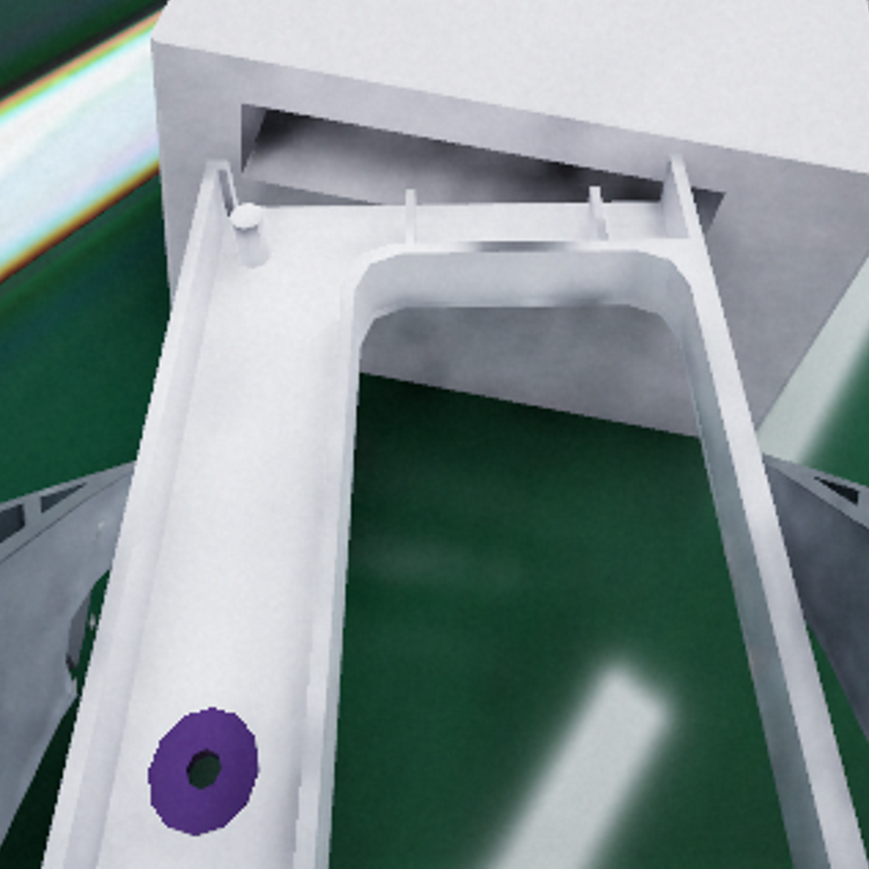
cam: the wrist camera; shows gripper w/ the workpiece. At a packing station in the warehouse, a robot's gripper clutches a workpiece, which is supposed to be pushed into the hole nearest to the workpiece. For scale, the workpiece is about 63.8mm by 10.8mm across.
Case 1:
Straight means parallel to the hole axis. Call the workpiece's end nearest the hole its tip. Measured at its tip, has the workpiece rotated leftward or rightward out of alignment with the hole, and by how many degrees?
Leftward, 8°

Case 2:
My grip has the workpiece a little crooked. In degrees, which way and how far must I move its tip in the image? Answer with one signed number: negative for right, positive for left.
-8°

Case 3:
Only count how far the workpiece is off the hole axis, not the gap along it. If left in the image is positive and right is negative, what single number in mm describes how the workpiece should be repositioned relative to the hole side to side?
-4 mm

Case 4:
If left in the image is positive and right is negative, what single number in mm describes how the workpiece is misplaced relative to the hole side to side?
+4 mm

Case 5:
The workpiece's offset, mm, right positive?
-4 mm

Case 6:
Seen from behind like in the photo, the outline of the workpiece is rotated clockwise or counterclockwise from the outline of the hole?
counterclockwise

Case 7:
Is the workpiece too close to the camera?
Yes.

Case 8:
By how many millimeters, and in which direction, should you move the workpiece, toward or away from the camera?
4 mm away from the camera

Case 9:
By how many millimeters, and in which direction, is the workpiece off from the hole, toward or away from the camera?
4 mm toward the camera
